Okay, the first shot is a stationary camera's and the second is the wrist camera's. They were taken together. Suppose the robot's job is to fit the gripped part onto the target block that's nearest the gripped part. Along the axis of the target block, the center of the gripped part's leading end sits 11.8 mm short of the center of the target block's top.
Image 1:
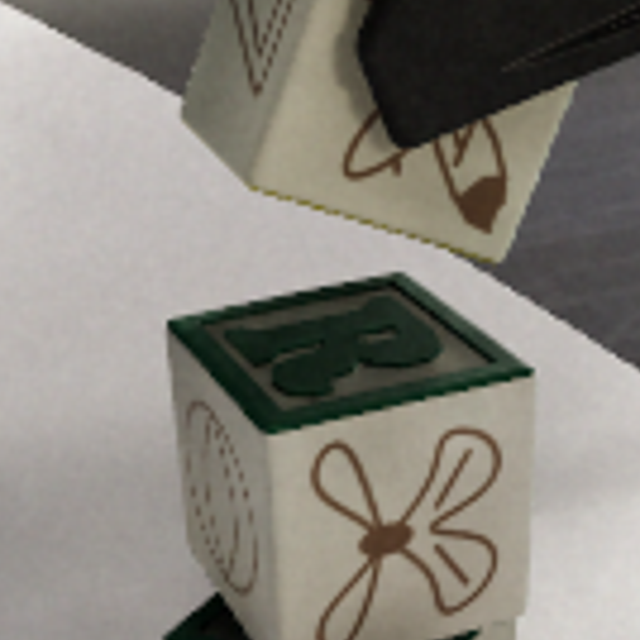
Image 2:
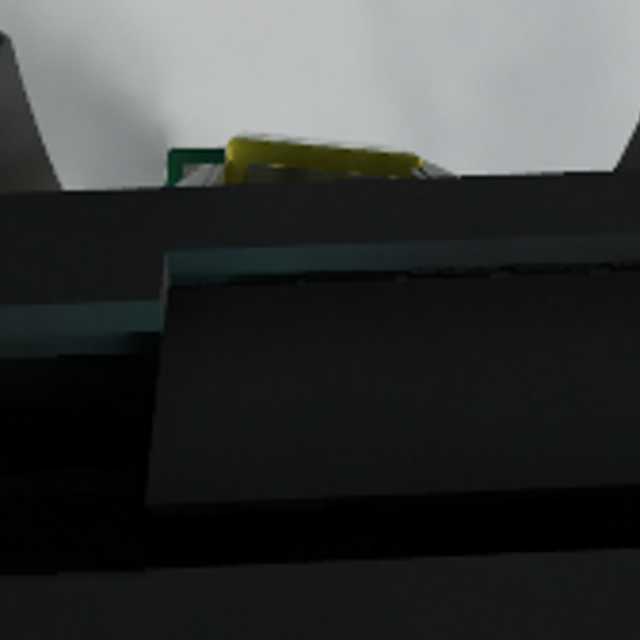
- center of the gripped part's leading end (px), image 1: (332, 189)
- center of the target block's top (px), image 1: (343, 339)
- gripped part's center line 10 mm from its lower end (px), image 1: (364, 104)
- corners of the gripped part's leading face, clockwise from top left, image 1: (173, 118), (402, 188), (504, 271), (243, 191)
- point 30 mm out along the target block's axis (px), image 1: (329, 56)
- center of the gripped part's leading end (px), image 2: (312, 232)
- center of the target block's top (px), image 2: (241, 226)
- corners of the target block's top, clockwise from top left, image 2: (166, 145), (318, 143), (326, 319), (152, 322)
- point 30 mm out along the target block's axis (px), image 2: (239, 160)
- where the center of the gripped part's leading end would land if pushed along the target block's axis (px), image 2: (310, 255)
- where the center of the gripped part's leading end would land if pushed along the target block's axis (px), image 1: (337, 288)
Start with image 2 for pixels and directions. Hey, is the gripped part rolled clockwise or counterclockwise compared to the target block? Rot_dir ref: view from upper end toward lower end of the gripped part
clockwise
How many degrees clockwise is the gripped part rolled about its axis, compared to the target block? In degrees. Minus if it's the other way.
6
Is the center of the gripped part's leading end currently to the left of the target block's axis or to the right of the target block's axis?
right
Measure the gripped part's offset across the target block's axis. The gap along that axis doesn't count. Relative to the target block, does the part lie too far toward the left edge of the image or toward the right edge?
It lies too far toward the right edge.
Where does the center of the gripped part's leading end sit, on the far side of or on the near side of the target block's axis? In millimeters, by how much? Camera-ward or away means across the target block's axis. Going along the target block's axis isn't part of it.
near side, 4.4 mm
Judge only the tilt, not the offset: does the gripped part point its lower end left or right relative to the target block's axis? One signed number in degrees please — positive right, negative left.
0
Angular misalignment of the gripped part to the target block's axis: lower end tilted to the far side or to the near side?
far side
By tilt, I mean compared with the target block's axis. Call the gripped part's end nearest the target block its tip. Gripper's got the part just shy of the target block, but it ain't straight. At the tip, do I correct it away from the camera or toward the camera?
Toward
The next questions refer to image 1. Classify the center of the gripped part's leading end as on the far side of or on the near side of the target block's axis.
far side
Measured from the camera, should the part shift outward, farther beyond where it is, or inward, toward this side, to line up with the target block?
Inward
